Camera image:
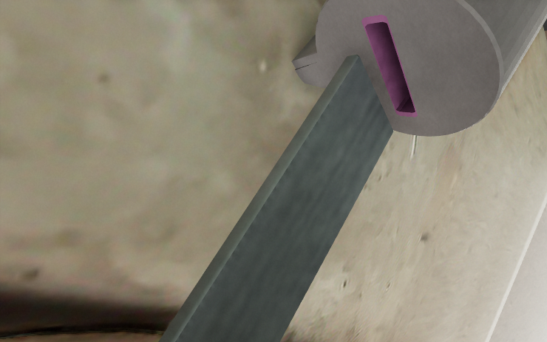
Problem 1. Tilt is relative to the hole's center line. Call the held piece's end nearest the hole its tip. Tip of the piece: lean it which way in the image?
Right
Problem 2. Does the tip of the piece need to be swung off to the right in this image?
Yes.
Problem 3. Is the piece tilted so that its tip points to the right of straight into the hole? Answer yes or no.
no
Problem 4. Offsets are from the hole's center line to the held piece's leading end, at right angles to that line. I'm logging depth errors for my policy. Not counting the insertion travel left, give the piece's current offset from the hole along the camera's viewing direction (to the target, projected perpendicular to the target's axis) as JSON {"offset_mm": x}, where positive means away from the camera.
{"offset_mm": -1.5}
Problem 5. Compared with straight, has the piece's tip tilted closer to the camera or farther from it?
Farther from the camera.
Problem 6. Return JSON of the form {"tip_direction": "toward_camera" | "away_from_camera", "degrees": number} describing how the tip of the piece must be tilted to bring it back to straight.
{"tip_direction": "toward_camera", "degrees": 2}
